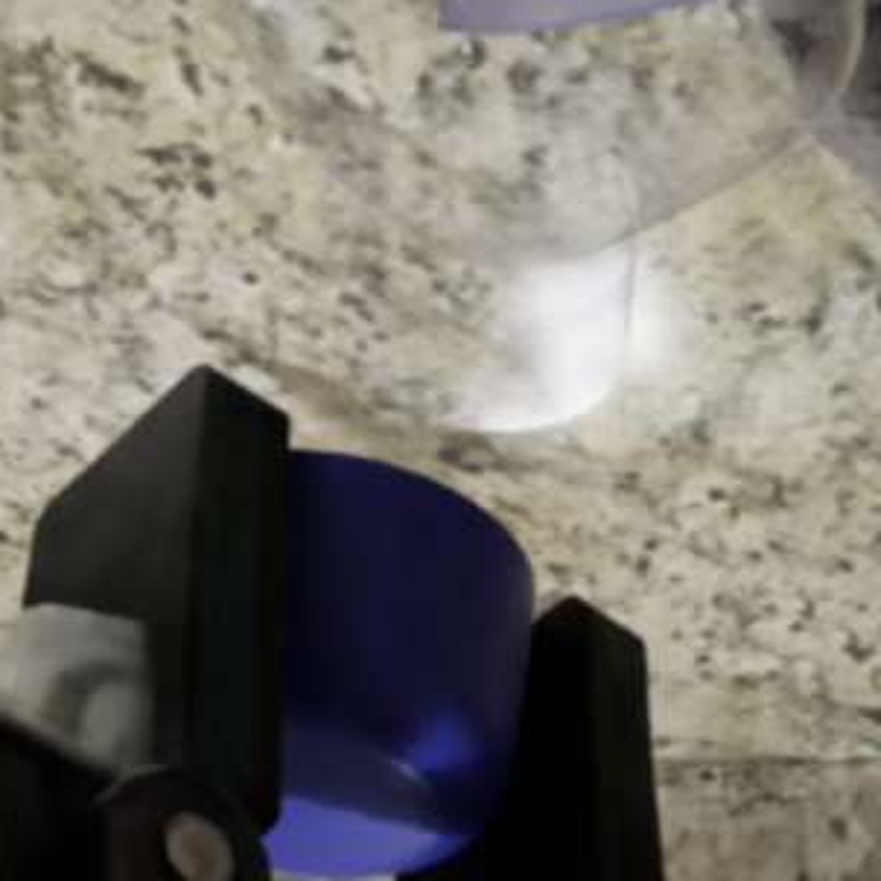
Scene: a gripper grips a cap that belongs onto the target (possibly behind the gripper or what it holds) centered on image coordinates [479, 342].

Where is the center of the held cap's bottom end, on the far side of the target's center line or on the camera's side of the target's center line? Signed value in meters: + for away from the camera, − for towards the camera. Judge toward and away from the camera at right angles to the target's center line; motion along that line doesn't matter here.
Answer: -0.007
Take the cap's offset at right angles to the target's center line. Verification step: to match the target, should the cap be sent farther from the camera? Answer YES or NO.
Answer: YES
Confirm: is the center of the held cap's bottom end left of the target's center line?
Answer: Yes
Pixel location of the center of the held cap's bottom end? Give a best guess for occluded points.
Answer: (332, 569)
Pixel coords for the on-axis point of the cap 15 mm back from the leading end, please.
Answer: (301, 739)
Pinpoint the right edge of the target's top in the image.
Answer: (627, 364)
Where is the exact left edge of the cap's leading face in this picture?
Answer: (130, 536)
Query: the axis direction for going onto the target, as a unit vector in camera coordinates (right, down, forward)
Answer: [0.12, -0.80, 0.59]
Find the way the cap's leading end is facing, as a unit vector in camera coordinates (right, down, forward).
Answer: [0.14, -0.80, 0.59]
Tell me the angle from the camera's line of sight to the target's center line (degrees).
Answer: 51
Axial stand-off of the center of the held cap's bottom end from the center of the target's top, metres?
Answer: 0.030 m
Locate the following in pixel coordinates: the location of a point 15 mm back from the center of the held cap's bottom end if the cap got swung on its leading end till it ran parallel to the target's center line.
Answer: (303, 739)
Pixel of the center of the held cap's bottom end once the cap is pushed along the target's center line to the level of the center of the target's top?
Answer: (381, 276)
